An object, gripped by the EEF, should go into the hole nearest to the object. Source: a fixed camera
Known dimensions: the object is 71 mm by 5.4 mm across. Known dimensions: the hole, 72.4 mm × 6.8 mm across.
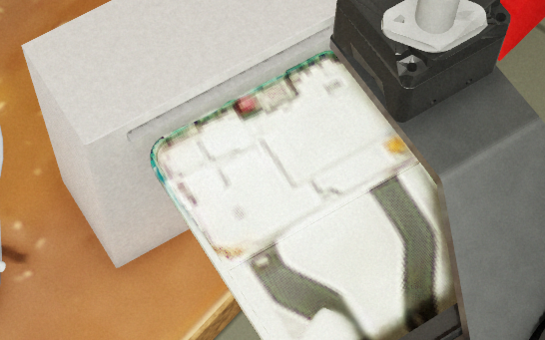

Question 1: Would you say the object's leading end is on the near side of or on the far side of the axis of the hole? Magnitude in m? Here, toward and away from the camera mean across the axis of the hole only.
Far side, 0.0090 m

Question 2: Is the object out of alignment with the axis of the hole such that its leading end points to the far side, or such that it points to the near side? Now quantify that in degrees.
Near side, 3.5°

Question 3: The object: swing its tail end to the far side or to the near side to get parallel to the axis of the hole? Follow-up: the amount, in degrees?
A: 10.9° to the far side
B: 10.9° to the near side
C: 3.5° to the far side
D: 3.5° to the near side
D

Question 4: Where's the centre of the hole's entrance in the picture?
[233, 82]

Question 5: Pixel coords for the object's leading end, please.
[241, 96]

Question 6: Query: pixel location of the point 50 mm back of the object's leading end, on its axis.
[332, 227]

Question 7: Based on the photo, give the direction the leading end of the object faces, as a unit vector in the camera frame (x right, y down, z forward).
[-0.52, -0.78, 0.35]

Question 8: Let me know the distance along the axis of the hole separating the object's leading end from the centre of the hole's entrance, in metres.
0.0010 m

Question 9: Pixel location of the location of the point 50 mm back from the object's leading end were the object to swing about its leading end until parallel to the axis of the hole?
[331, 223]

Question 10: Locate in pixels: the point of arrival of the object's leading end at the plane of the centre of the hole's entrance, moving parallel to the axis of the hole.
[240, 94]

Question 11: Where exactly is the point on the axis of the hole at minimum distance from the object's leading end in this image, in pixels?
[235, 84]

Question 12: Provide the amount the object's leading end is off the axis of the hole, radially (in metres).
0.0090 m
